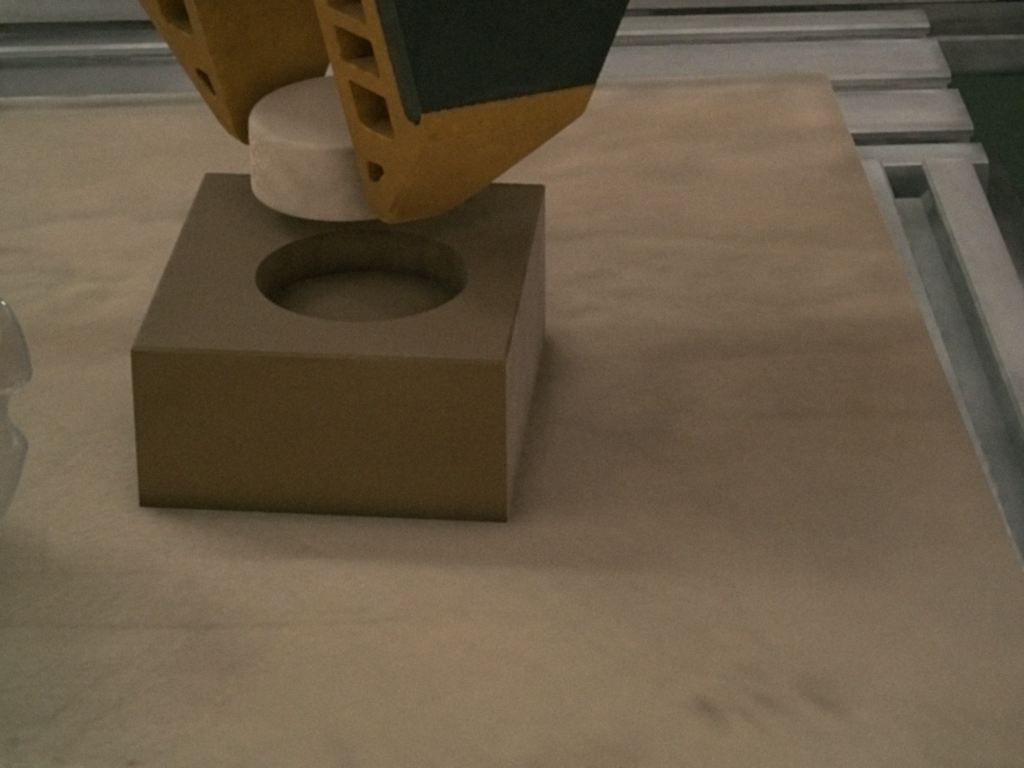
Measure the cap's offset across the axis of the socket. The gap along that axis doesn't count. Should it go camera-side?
Yes.

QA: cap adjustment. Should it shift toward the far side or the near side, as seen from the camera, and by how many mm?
Near side, 27 mm

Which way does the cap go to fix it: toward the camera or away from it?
Toward the camera, 27 mm.

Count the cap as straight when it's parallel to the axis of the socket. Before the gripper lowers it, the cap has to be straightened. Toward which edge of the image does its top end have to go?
Right

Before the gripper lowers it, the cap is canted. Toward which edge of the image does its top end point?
Left

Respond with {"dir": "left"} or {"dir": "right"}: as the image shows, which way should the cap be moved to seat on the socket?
{"dir": "right"}
